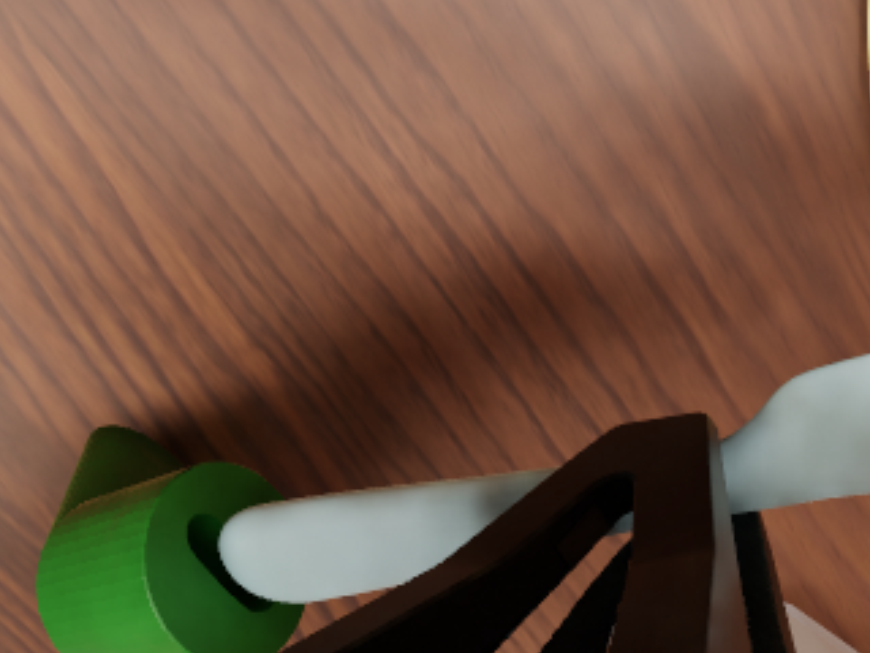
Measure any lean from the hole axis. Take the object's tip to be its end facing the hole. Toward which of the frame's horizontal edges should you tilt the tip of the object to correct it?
Toward the bottom edge
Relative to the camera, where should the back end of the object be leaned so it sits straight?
Toward the camera
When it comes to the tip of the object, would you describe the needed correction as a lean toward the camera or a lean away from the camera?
Away
